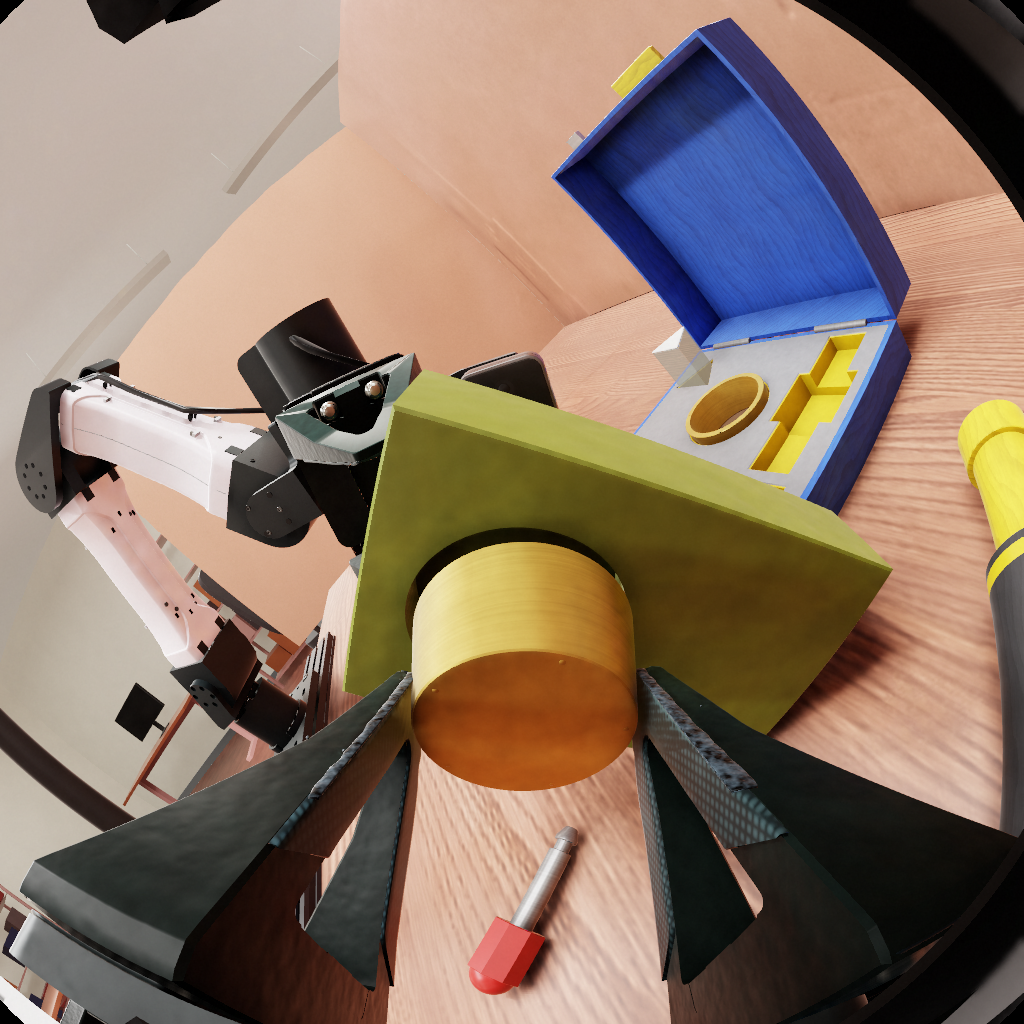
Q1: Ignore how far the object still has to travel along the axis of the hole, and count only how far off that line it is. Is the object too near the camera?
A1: Yes

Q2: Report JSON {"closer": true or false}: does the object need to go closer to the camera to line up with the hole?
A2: {"closer": false}

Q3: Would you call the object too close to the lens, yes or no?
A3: Yes

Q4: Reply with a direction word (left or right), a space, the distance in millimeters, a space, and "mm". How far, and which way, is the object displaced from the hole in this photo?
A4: right 2 mm

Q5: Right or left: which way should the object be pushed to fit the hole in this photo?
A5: It should be pushed to the left.

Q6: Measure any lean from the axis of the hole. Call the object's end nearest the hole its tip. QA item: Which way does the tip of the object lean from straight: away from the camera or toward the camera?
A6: The tip leans 2° away from the camera.
